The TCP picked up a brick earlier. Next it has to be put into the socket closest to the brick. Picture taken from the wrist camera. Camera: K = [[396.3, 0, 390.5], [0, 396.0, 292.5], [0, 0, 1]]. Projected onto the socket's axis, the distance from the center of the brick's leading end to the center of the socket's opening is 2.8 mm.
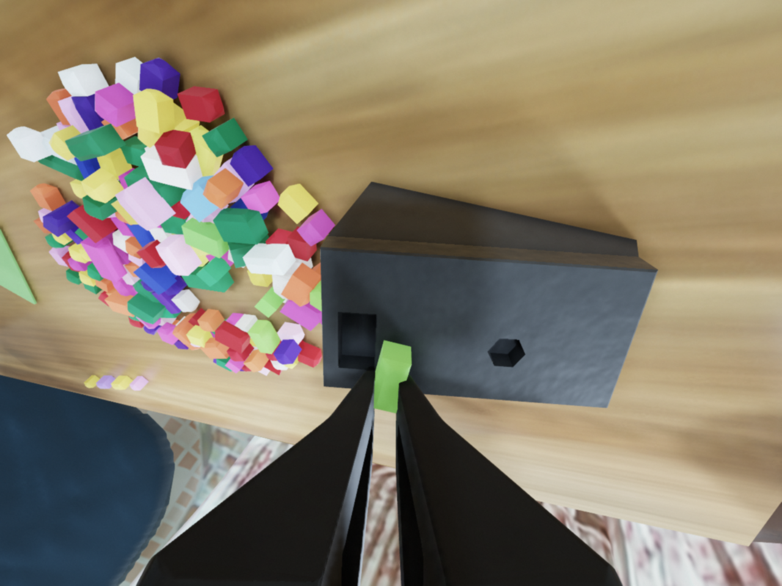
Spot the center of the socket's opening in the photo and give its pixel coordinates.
(356, 342)
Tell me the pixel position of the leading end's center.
(390, 367)
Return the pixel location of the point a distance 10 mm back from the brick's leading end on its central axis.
(389, 387)
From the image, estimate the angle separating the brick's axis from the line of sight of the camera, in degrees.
31.7
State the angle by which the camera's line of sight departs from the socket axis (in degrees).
33.1
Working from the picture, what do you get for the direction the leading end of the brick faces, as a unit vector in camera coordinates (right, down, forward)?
[0.04, -0.36, 0.93]
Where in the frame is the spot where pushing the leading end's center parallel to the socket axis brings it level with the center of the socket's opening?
(391, 361)
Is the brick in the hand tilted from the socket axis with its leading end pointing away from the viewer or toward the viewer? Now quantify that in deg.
4.2° away
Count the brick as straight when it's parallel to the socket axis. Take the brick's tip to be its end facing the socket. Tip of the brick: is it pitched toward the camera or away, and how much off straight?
Away, 4.2°
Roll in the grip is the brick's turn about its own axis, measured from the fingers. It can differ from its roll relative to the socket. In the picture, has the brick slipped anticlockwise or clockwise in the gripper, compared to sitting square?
clockwise
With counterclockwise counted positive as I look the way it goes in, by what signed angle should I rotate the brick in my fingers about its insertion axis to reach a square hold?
12.3°
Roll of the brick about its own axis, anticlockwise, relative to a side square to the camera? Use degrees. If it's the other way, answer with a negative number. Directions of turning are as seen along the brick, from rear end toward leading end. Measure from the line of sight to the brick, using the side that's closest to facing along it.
-10.7
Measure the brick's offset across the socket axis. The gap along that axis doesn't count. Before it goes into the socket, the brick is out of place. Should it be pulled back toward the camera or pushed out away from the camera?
Pulled back
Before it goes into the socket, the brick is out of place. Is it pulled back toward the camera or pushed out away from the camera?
Pushed out
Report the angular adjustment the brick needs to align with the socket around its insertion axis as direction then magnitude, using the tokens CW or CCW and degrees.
CCW 10.9
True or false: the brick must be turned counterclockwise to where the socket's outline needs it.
True
